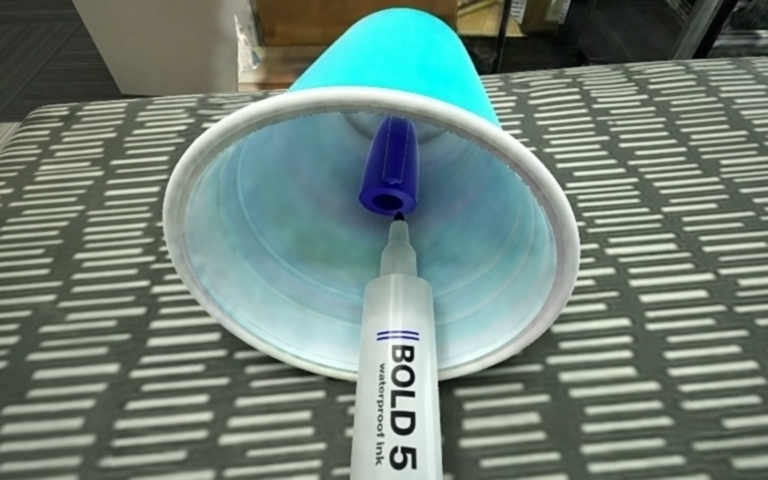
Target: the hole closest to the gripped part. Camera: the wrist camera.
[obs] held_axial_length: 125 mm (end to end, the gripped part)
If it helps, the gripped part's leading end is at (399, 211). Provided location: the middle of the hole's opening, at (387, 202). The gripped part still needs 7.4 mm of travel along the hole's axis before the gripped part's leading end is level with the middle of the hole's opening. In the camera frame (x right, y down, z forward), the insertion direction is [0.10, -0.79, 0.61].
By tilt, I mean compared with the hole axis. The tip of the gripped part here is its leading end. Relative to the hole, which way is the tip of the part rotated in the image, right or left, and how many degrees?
Left, 3 degrees
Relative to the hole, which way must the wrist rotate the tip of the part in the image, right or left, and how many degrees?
Right, 3 degrees
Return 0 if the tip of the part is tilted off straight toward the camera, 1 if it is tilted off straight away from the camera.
1
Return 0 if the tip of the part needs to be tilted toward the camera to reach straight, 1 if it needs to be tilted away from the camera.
0
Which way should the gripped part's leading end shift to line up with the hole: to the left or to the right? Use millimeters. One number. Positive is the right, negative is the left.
-4.7
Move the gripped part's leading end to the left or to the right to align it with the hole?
Left
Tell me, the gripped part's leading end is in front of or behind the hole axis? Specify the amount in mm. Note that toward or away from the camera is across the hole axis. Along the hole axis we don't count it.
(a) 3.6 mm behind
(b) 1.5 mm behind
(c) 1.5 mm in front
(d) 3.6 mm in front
d
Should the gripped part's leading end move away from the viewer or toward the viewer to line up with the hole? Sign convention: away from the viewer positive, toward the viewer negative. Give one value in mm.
3.6
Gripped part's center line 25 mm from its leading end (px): (398, 259)
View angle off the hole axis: 48°
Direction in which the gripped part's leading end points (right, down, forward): [0.03, -0.67, 0.74]
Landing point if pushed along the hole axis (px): (400, 197)
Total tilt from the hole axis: 11°
